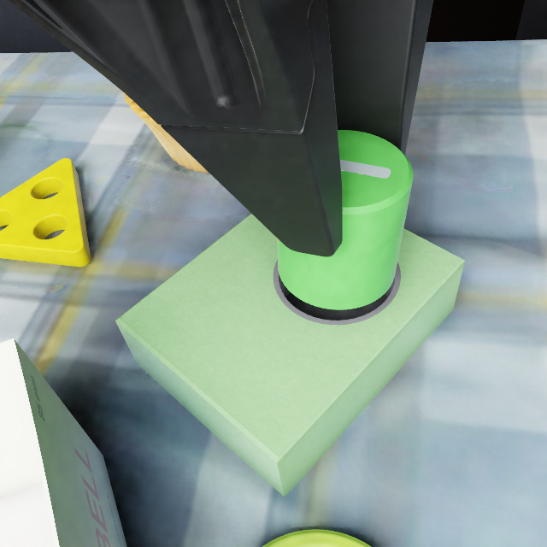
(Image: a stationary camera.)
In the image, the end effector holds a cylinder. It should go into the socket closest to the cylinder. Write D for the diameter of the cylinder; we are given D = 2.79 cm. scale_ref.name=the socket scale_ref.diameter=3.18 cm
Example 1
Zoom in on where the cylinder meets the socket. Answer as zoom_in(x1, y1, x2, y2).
zoom_in(150, 130, 480, 460)
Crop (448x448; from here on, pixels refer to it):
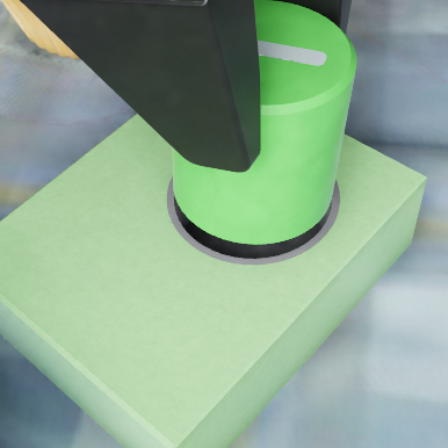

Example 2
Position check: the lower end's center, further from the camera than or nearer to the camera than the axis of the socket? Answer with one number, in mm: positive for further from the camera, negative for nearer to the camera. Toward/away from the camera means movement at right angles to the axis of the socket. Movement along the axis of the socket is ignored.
-12

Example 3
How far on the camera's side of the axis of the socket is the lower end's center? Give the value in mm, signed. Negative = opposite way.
12

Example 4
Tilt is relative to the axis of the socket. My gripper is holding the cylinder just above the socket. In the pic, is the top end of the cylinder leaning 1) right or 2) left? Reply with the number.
1

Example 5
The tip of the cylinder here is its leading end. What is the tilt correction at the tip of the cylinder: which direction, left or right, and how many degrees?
Right, 3.5°

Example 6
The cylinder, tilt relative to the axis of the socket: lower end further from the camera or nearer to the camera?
nearer
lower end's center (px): (252, 187)
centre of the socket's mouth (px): (252, 194)
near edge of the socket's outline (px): (253, 258)
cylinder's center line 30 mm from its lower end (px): (262, 48)
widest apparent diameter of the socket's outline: 158 px
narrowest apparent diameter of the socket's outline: 120 px
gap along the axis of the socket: 16 mm
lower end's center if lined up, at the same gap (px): (251, 139)
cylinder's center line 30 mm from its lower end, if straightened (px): (250, 54)
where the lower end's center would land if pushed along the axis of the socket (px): (252, 241)
